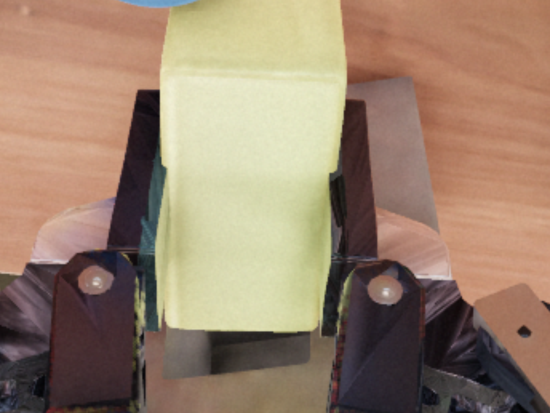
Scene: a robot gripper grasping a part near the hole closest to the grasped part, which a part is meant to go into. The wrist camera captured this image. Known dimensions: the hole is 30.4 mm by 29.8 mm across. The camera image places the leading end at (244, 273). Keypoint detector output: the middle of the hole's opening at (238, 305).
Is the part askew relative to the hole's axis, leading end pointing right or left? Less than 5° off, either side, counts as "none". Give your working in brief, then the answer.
Leading end at (244, 273)
50 mm back along its center line: (253, 72)
If it were straight, that would be at (182, 92)
The difference has a component of 74.3 px right
At about 5.93 px/mm, that's 74.3 / 5.93 = 12.5 mm
Its back end leans asin(12.5 / 50) = 14° that way, so its leading end points left
Answer: left
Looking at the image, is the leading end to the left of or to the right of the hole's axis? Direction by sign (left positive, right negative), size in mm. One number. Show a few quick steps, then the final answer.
Leading end at (244, 273), hole at (238, 305)
Gap along the axis ≈ 9.7 mm
Pushed straight in, it lands at (253, 302)
Its miss has a component of 16.1 px right
Scale that way ≈ 4.88 px/mm
Offset = 16.1 / 4.88 = 3.3 mm
Answer: -3.3
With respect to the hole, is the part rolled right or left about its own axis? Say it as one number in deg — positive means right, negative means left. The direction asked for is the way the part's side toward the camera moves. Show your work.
Across its leading end, its midline runs from (171, 271) to (316, 275)
Matched to the hole, that would run from (171, 271) to (316, 275)
So it's rolled about 0°
Answer: 0
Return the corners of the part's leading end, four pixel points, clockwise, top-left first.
(178, 218), (313, 222), (319, 336), (163, 332)
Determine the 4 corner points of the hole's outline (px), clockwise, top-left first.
(174, 255), (306, 237), (311, 363), (161, 381)
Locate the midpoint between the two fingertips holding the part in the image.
(252, 129)
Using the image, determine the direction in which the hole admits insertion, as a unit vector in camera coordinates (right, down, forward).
[0.16, 0.77, 0.62]
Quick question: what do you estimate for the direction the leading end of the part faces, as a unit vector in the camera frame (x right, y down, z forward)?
[-0.07, 0.83, 0.55]
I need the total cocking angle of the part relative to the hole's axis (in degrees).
15°
